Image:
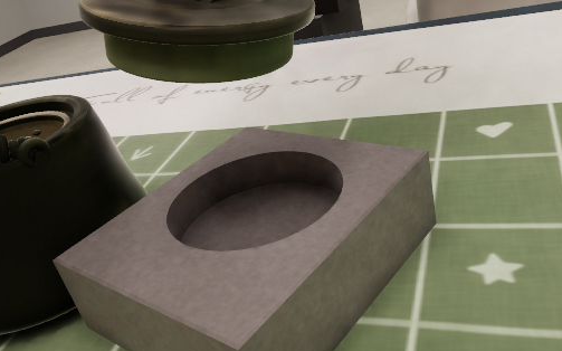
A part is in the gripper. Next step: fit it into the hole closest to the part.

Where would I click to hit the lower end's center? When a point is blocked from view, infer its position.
(201, 50)

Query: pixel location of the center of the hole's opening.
(253, 194)

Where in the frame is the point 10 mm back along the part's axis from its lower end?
(200, 13)

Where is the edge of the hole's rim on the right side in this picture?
(339, 169)

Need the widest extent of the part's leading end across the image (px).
186 px

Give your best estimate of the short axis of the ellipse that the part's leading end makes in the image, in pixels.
59 px

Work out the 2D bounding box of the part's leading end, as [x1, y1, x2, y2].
[106, 25, 292, 84]

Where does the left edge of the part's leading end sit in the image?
(106, 53)

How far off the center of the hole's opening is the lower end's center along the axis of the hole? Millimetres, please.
54.5 mm

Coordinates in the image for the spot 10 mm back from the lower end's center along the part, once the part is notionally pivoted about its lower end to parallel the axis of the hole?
(190, 13)

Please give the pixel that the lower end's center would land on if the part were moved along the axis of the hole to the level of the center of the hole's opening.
(251, 218)

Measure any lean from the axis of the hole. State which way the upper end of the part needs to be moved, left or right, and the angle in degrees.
Left, 14 degrees

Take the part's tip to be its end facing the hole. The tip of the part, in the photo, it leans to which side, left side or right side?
left

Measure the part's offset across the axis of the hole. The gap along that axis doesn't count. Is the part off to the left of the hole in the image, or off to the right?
It's off to the left.

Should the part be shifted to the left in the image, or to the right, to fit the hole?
It should be shifted to the right.

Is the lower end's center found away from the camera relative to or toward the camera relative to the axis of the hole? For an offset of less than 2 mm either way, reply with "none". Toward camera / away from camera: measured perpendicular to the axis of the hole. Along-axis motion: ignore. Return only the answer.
toward

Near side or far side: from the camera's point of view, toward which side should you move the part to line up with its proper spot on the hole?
Far side

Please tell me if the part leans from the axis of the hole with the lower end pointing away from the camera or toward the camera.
away

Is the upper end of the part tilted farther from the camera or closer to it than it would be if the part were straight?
closer

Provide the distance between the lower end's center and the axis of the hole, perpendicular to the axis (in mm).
14.0 mm

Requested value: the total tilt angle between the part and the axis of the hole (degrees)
15°
